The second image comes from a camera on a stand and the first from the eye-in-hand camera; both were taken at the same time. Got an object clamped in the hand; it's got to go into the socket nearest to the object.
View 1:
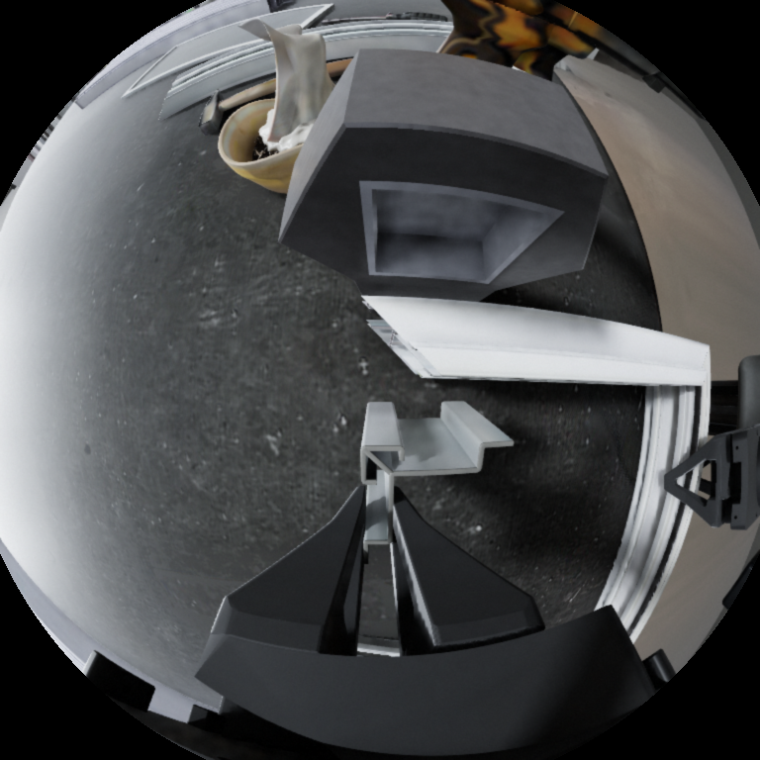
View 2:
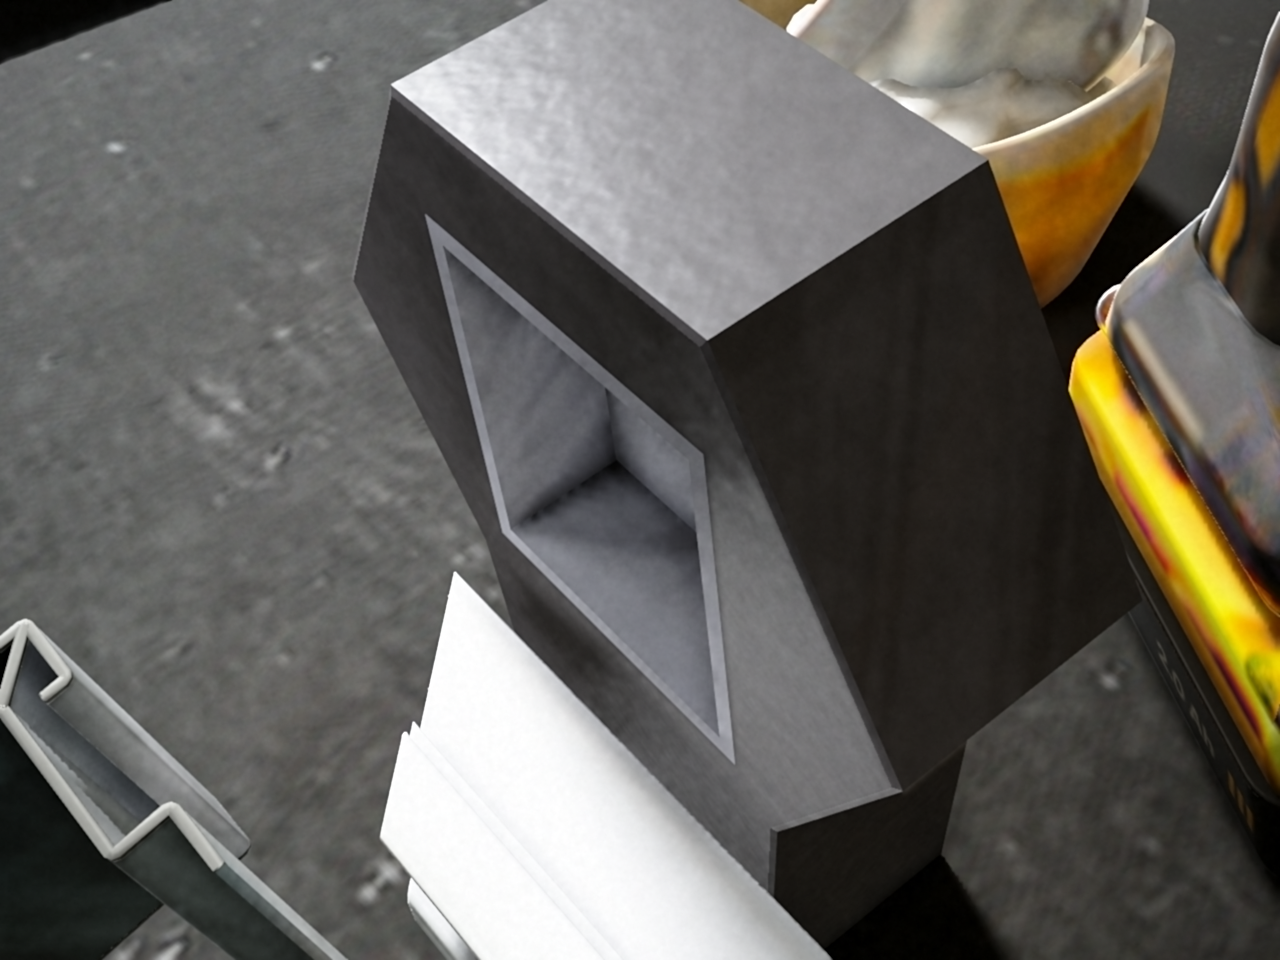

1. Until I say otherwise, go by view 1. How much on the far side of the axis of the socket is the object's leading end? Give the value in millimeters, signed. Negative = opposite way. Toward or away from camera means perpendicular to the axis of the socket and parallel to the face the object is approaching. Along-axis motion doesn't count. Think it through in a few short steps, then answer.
View 1: leading end at [426, 418], socket at [445, 245]
View 2: leading end at [216, 821], socket at [586, 500]
Let g be the gap along the axis, d the offset away from view 1's camera, and s the offset to the right in view 1
s ≈ -6.6 mm
In view 1 it looks 63.7 mm out along the axis: 0.88 g + 0.47 d + 0.02 s = 63.7
In view 2 it looks 8.5 mm across the axis (down is positive): 0.74 d + 0.67 s = 8.5
Solving: g = 63.2 mm, d = 17.5 mm
Answer: 17.5

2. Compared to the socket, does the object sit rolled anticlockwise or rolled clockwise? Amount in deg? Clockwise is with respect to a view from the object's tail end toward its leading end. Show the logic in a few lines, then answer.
Across its leading end, its midline runs from [364, 418] to [483, 416]
Matched to the socket, that would run from [364, 418] to [484, 416]
So it's rolled about 1° clockwise
Answer: 1° clockwise

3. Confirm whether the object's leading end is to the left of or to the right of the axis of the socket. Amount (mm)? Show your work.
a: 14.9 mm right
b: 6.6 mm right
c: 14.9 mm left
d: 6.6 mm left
Leading end at [426, 418], socket at [445, 245]
Gap along the axis ≈ 62.9 mm
Pushed straight in, it lands at [429, 264]
Its miss has a component of 17.0 px to the left
Scale that way ≈ 2.57 px/mm
Offset = 17.0 / 2.57 = 6.6 mm
Answer: d

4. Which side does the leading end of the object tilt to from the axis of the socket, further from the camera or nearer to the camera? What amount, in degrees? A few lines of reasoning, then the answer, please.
Leading end at [426, 418]
30 mm back along its center line: [422, 485]
If it were straight, that would be at [421, 490]
The difference has a component of 4.3 px further from the camera
At about 0.81 px/mm, that's 4.3 / 0.81 = 5.3 mm
Its tail end leans asin(5.3 / 30) = 10° that way, so its leading end points nearer to the camera
Answer: 10° nearer
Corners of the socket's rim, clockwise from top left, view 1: [371, 189], [550, 215], [485, 280], [375, 272]
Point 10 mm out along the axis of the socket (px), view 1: [446, 270]
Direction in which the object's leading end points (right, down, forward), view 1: [0.00, -0.99, -0.16]
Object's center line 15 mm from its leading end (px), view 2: [127, 899]
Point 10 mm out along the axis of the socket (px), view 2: [527, 538]
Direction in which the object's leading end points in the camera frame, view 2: [0.73, -0.64, 0.23]
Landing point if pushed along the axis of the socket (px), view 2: [588, 568]

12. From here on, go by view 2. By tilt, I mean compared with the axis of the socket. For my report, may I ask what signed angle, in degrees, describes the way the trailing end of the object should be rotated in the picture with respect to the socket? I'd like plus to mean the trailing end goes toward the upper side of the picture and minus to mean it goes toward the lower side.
+7°
